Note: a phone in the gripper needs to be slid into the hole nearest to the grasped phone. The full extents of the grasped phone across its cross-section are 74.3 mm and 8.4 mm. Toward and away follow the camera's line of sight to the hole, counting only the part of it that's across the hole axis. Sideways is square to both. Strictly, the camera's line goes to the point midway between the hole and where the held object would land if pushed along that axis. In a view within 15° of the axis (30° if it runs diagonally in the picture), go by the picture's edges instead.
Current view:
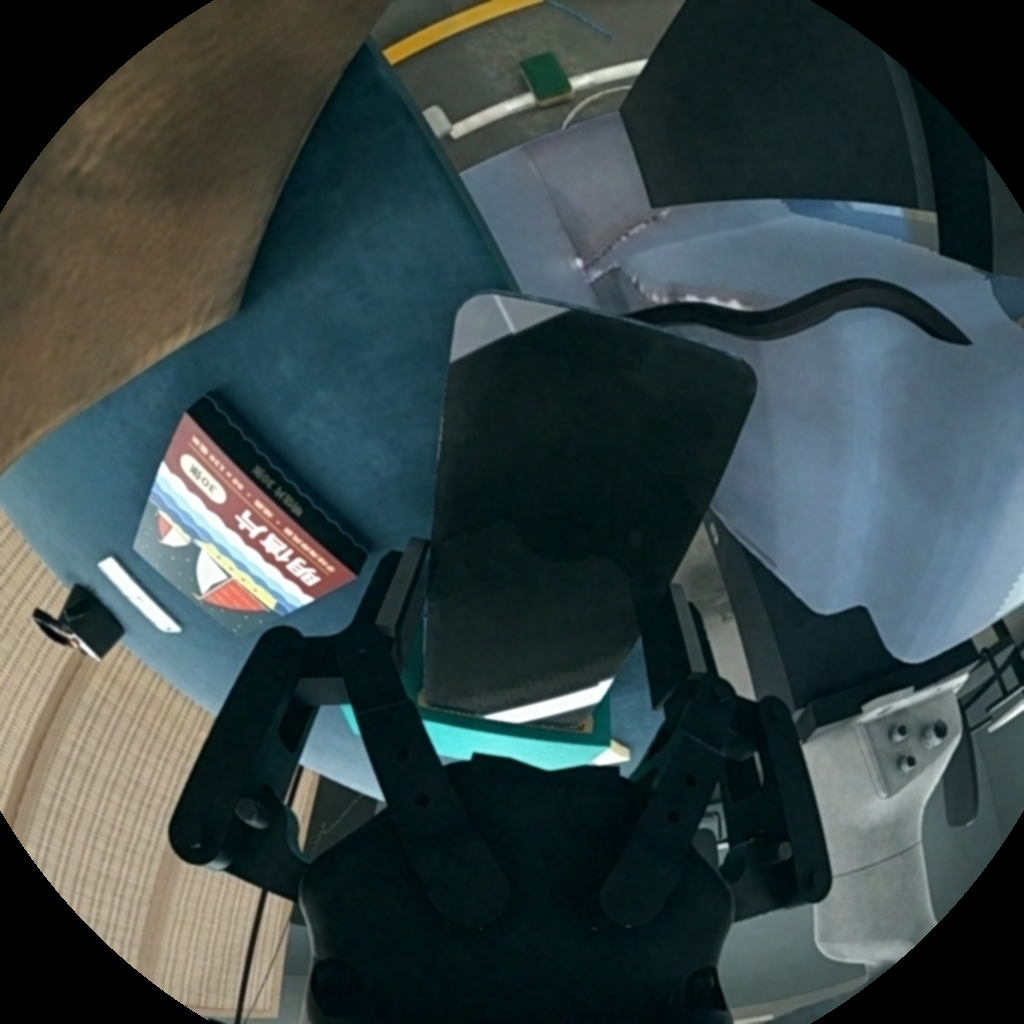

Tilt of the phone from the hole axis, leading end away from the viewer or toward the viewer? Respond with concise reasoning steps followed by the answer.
Leading end at (503, 713)
50 mm back along its center line: (525, 651)
If it were straight, that would be at (525, 665)
The difference has a component of 13.7 px away from the viewer
At about 2.34 px/mm, that's 13.7 / 2.34 = 5.9 mm
Its tail end leans asin(5.9 / 50) = 7° that way, so its leading end points toward the viewer
Answer: toward

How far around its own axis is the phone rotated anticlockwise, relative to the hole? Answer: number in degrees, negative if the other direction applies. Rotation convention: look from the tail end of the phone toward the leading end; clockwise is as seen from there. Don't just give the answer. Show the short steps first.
Across its leading end, its midline runs from (431, 700) to (573, 722)
Matched to the hole, that would run from (431, 700) to (573, 722)
So it's rolled about 0°
Answer: 0

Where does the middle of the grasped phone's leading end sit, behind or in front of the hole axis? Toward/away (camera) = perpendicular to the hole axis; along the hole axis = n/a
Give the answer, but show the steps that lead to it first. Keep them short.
Leading end at (503, 713), hole at (507, 712)
Gap along the axis ≈ 2.4 mm
Pushed straight in, it lands at (502, 715)
Its miss has a component of 5.0 px toward the viewer
Scale that way ≈ 1.93 px/mm
Offset = 5.0 / 1.93 = 2.6 mm
Answer: in front

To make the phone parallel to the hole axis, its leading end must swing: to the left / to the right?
left

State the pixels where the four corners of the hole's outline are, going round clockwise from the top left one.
(429, 687), (584, 713), (584, 731), (424, 705)

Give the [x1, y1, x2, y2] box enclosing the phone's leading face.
[431, 695, 572, 728]

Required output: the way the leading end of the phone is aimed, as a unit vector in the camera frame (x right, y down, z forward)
[-0.18, 0.82, 0.54]

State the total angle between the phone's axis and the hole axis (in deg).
7°
